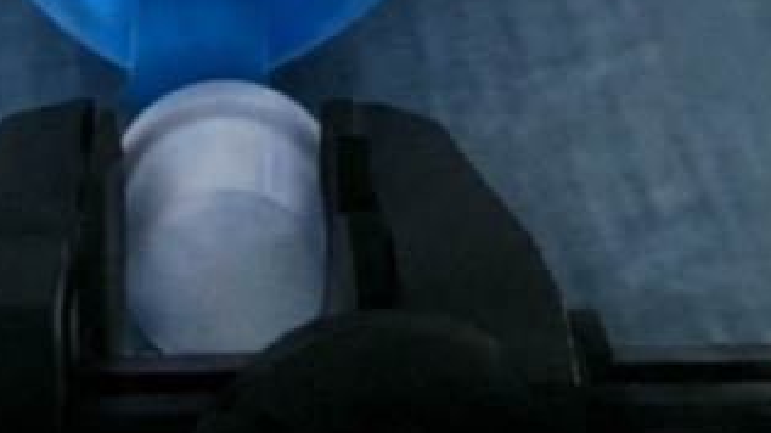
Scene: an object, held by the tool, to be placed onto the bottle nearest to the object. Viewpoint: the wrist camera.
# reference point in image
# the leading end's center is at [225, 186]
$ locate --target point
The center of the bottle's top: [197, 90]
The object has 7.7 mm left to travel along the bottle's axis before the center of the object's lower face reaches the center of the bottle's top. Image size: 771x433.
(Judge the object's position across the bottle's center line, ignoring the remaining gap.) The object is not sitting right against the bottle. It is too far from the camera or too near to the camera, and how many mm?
Too far from the camera, by 7 mm.
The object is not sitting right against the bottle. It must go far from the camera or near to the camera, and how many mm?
Near to the camera, by 7 mm.
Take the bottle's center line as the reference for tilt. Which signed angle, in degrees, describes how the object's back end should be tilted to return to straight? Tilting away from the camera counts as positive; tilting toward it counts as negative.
+25°
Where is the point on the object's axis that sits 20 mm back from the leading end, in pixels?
[224, 267]
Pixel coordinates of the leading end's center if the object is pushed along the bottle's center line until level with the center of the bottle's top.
[226, 135]
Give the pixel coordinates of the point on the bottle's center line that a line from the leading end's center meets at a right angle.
[196, 141]
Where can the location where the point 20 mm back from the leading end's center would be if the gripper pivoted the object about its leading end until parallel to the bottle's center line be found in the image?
[223, 334]
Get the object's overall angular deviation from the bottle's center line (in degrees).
25°
